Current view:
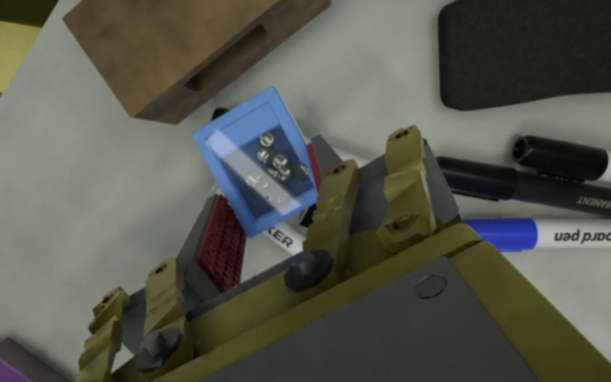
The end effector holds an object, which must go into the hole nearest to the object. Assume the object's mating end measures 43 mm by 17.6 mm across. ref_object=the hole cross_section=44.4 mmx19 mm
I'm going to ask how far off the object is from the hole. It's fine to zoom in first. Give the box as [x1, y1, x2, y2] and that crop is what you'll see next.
[50, 0, 340, 290]
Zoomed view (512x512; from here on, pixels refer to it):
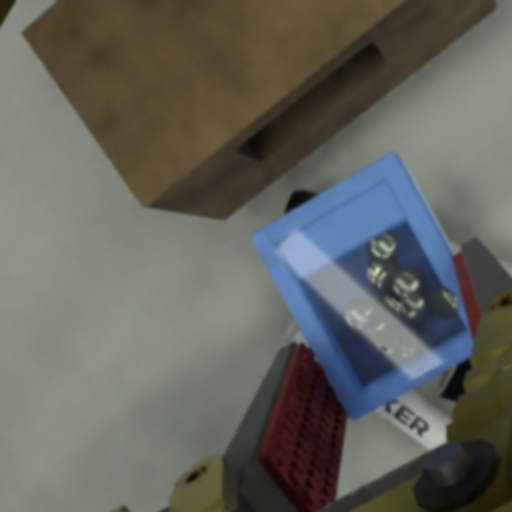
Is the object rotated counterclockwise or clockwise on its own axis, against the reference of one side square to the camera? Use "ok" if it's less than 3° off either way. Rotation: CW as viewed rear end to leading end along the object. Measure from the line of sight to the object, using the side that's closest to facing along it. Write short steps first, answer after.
Across its leading end, its midline runs from [258, 238] to [399, 155]
Square to the camera, that would run from [254, 236] to [400, 158]
So it's rolled about 9° counterclockwise
So: counterclockwise
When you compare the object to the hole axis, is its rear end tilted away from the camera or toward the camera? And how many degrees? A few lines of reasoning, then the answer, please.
If it were straight, the object would be seen about 75° from end-on
It's seen about 75° from end-on
Its rear end leans 75 - 75 = 0°
So: 0°
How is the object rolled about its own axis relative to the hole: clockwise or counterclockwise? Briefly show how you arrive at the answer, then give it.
Across its leading end, its midline runs from [258, 238] to [399, 155]
Matched to the hole, that would run from [260, 238] to [398, 154]
So it's rolled about 3° clockwise
So: clockwise
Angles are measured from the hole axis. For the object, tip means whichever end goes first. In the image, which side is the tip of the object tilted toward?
Right
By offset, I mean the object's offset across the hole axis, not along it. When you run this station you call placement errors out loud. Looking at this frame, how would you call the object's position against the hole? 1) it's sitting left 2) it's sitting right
1
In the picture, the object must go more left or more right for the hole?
More right
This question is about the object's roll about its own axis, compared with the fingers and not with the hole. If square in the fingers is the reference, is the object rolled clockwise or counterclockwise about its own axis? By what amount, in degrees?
1° clockwise
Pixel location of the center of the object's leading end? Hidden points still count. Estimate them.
[328, 197]
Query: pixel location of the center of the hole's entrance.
[313, 105]
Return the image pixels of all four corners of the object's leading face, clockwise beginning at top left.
[246, 234], [393, 147], [404, 161], [269, 241]
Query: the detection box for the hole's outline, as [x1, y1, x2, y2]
[232, 40, 388, 162]
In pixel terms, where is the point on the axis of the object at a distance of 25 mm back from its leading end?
[374, 281]
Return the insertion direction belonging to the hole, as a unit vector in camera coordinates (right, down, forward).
[-0.57, -0.82, 0.01]
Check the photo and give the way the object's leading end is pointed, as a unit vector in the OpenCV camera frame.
[-0.48, -0.88, 0.02]
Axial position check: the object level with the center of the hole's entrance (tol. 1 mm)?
no
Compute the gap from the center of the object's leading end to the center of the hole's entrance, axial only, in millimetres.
22.1
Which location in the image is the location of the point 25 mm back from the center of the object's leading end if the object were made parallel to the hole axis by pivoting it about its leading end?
[383, 276]
